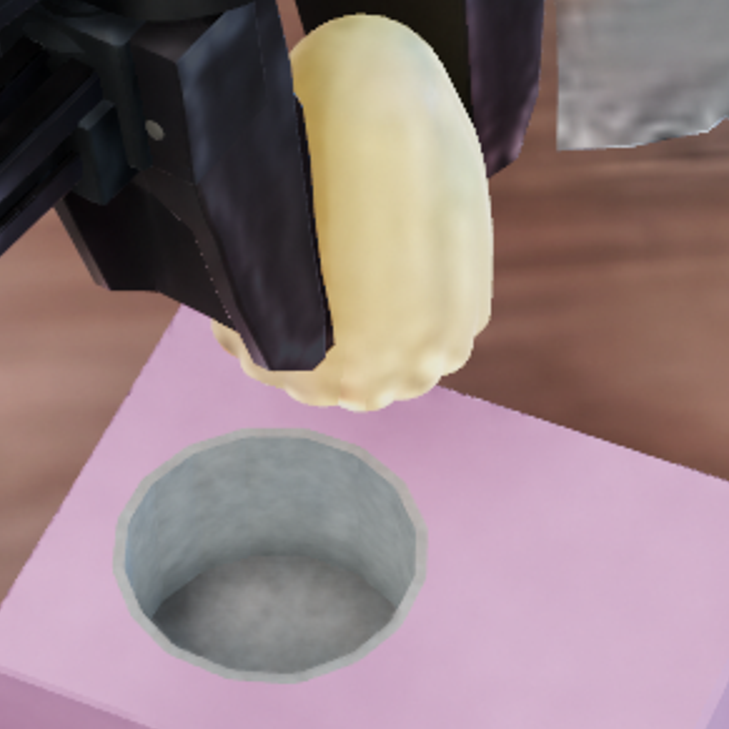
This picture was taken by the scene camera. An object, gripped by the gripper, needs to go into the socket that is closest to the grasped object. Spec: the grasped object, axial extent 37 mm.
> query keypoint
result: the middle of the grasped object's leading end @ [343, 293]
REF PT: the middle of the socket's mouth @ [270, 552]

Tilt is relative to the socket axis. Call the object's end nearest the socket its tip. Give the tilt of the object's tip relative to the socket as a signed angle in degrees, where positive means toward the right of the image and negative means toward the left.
-4°

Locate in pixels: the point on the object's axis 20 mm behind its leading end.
[356, 172]

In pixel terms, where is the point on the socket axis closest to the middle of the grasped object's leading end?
[262, 388]

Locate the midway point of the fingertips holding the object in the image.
[322, 223]

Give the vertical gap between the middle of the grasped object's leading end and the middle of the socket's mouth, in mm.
28.5

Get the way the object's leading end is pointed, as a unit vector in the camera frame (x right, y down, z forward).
[-0.01, 0.50, 0.86]

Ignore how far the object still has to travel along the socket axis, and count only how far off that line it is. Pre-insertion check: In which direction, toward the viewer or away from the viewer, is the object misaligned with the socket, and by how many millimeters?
Away from the viewer, 12.3 mm

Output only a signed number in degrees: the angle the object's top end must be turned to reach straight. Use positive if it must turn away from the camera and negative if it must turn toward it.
3

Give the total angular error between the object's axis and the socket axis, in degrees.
5
